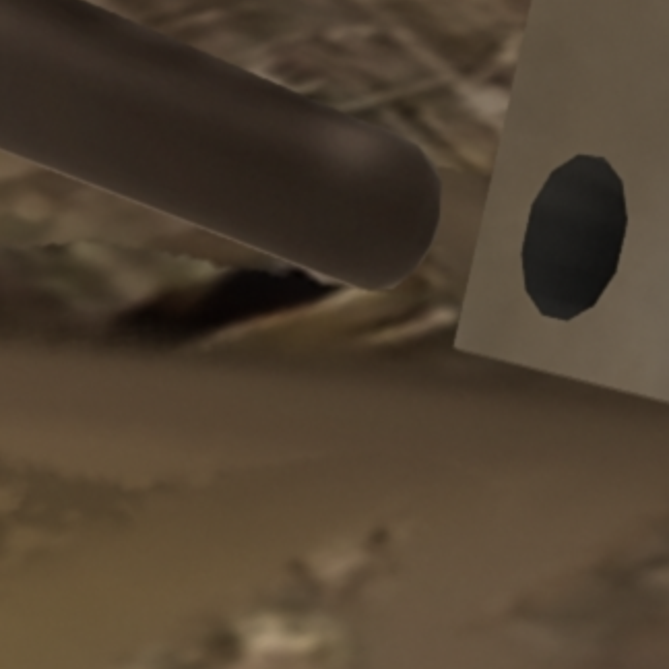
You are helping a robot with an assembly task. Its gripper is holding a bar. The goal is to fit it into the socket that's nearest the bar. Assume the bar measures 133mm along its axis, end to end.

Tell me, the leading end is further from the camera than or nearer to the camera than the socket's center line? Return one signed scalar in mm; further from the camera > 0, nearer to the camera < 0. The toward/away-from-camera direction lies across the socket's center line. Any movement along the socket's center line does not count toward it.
-1.6
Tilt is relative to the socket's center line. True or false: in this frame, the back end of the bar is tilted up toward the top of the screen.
True
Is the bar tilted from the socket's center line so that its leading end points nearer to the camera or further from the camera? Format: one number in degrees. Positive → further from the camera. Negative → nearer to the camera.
-9
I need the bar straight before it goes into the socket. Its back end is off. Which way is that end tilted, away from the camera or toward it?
Away from the camera.
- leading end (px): (425, 230)
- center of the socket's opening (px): (572, 237)
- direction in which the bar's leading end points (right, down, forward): [0.78, 0.20, 0.59]
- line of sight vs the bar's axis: 64°
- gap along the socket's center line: 15.7 mm
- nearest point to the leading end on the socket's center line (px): (423, 192)
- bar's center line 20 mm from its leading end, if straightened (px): (208, 168)
